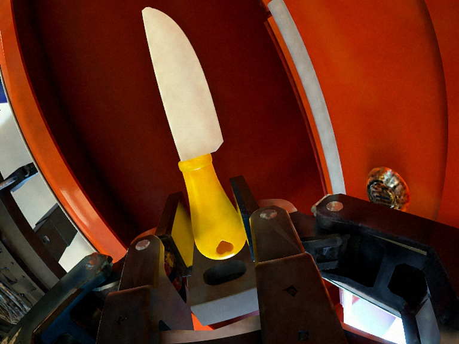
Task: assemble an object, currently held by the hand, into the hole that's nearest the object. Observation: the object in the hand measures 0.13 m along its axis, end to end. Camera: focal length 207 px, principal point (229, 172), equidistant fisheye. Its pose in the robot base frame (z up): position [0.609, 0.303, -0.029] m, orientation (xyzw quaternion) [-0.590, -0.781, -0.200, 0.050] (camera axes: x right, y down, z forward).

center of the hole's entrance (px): (224, 272)
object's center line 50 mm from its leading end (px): (198, 169)
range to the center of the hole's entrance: 13.1 cm
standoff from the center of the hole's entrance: 17.7 mm
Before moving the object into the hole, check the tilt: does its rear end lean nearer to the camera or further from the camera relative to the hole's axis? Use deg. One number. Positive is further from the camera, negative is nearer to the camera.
1.9
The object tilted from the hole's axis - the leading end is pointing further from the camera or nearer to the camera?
nearer
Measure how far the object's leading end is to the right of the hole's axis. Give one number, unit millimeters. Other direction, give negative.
4.8
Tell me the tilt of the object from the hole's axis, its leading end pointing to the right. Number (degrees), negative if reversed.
0.1
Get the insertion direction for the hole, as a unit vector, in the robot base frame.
[0.84, 0.54, 0.00]
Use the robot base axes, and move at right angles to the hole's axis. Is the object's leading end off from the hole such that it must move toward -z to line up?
yes
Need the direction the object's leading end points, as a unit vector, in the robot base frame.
[0.84, 0.54, 0.03]
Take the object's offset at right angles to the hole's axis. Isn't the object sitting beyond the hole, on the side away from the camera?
No
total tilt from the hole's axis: 1.9°
